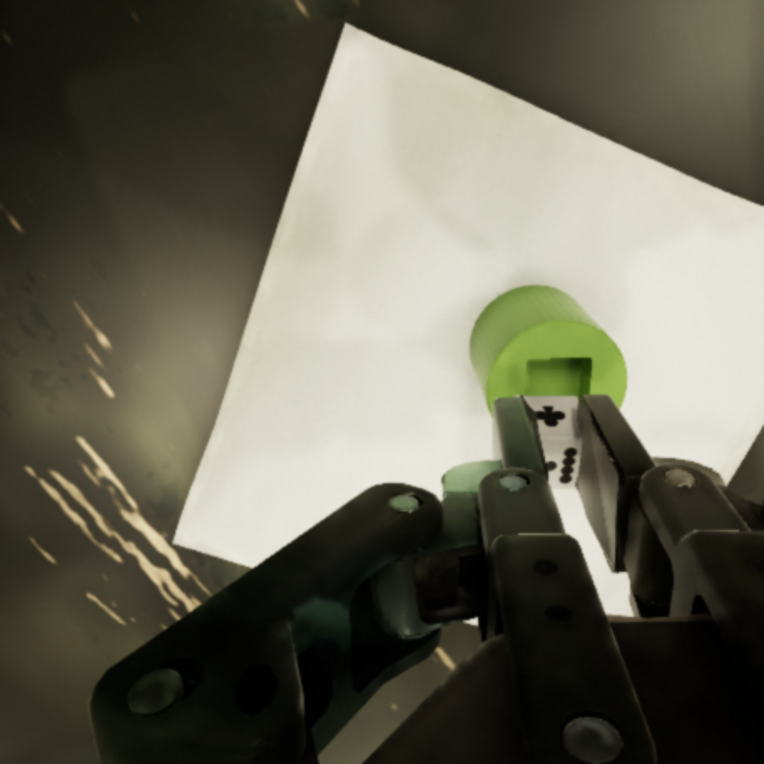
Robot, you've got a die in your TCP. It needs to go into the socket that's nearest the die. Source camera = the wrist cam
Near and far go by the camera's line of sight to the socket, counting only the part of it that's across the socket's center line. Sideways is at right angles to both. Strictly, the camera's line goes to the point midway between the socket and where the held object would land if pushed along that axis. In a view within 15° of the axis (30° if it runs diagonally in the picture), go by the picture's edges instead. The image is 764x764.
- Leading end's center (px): [541, 419]
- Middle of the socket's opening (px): [558, 389]
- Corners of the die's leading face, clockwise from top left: [511, 393], [578, 393], [568, 444], [505, 444]
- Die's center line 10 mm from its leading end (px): [547, 448]
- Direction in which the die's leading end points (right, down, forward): [-0.02, -0.62, 0.79]
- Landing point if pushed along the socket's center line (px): [525, 390]
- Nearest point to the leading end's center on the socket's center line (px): [576, 418]
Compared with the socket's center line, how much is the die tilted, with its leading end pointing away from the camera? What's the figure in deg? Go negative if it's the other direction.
-11
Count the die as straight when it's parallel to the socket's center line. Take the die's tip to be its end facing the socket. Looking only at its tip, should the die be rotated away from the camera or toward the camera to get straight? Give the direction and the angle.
Away from the camera, 11°
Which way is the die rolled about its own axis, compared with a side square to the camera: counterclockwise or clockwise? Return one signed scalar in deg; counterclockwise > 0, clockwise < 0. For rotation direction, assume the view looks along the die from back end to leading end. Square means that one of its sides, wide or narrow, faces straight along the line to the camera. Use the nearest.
-15
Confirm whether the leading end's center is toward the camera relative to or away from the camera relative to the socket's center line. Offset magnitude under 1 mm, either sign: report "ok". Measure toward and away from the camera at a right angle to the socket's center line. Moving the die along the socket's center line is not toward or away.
Toward
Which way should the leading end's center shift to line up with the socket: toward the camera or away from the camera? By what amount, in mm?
4.4 mm away
